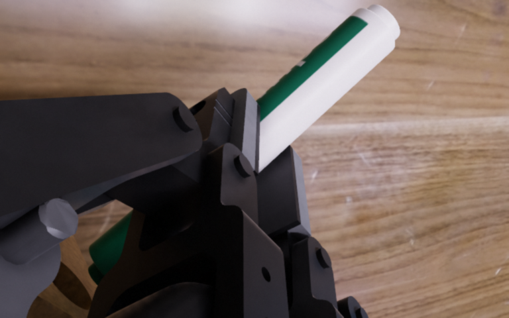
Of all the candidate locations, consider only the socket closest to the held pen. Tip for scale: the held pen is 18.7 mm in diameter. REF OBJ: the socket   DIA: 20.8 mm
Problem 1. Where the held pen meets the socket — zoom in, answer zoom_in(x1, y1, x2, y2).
zoom_in(0, 178, 140, 318)
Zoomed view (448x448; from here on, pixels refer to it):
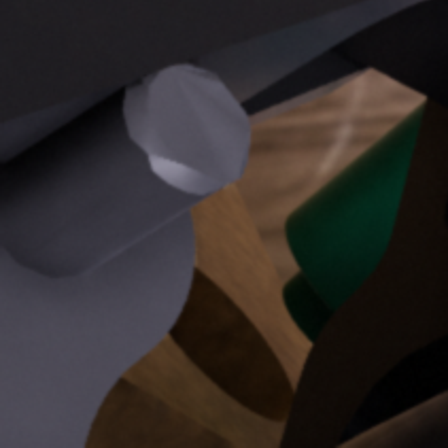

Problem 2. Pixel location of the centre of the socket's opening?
(215, 330)

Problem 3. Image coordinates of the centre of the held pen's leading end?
(320, 326)

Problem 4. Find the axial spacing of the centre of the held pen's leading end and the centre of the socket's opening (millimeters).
6.7 mm

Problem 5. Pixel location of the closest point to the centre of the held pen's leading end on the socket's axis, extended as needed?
(276, 279)

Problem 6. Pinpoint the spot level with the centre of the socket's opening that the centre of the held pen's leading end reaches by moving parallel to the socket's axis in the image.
(260, 377)

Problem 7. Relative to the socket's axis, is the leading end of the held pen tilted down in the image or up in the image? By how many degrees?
down, 2 degrees

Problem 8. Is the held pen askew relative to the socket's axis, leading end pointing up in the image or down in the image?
down

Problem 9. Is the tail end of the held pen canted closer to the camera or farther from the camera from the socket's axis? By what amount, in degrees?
closer, 5 degrees

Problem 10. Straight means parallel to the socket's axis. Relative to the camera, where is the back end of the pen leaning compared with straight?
Toward the camera

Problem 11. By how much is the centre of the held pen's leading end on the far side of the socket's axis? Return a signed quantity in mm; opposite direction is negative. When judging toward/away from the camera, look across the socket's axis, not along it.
0.6

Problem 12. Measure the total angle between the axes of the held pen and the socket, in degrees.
5 degrees
